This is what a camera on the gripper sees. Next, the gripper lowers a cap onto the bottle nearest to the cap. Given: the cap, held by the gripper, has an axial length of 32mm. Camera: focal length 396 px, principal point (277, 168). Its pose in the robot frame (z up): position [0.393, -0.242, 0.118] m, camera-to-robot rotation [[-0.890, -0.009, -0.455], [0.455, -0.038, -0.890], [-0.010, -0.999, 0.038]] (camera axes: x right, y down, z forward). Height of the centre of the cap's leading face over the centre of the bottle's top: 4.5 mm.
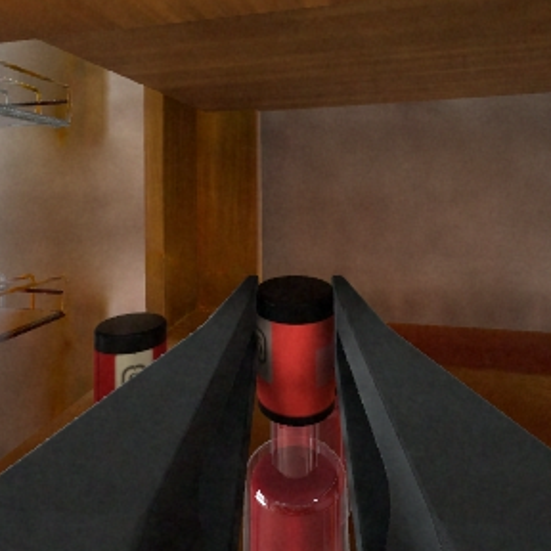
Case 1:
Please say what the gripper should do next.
Tilt the cap's upper end 6° away from the camera, pivoting on its leading end. Move the cap 0.5 mm left. Then guide it straight on.
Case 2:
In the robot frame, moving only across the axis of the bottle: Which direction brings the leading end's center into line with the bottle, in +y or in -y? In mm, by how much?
0.0 mm
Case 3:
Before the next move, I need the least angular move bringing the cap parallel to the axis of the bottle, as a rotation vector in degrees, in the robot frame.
[5, -3, 0]
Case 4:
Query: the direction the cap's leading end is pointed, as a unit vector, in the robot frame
[-0.05, -0.08, -1.00]
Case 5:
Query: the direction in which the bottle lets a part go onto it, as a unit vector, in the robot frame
[0.00, 0.00, -1.00]
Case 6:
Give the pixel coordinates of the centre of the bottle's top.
(294, 416)
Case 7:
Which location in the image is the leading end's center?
(296, 399)
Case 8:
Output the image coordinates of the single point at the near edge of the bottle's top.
(294, 431)
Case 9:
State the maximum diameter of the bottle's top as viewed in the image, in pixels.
47
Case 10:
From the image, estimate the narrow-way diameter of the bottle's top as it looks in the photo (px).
28
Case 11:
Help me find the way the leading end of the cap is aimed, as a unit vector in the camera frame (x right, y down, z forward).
[0.01, 1.00, 0.06]
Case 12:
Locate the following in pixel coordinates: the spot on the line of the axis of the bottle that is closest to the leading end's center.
(294, 399)
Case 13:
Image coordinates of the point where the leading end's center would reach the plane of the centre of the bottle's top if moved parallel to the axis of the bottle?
(296, 415)
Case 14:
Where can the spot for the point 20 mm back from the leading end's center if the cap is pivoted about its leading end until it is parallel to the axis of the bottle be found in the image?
(295, 326)
